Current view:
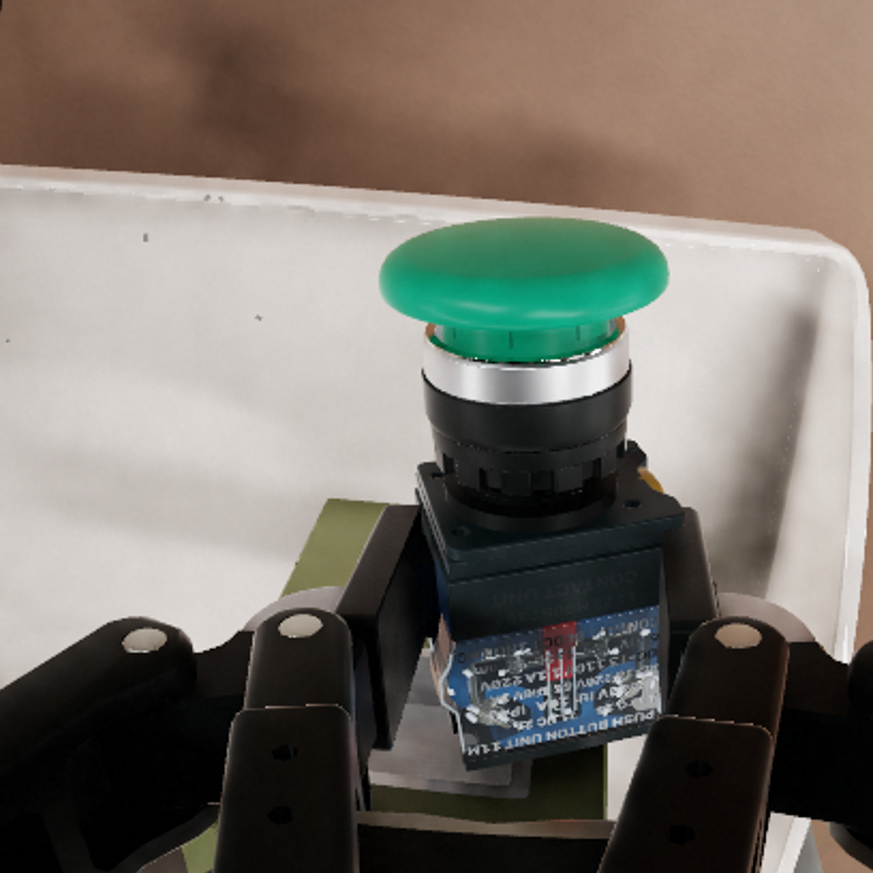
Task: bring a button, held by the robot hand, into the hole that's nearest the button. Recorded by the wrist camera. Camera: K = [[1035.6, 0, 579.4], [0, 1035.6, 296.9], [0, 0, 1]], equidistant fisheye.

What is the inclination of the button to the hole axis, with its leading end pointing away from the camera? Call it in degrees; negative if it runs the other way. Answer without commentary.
-1.5
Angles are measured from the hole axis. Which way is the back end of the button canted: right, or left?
It's canted left.
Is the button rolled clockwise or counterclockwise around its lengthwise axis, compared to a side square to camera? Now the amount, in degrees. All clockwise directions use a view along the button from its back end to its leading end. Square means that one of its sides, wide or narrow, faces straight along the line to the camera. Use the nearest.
13.5° counterclockwise
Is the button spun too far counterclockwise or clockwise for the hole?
Counterclockwise
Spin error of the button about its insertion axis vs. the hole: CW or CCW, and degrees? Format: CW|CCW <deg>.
CCW 18.6
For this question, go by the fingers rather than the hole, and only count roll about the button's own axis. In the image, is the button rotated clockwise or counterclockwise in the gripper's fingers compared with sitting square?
counterclockwise
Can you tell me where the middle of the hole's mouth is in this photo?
(414, 712)
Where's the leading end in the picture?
(541, 698)
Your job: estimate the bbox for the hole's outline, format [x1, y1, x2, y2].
[293, 646, 523, 786]
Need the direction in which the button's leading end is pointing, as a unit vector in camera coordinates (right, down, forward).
[0.02, 0.95, 0.30]
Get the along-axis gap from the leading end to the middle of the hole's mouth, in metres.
0.0054
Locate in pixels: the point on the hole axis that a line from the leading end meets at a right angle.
(414, 689)
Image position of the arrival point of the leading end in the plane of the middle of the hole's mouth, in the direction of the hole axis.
(539, 721)
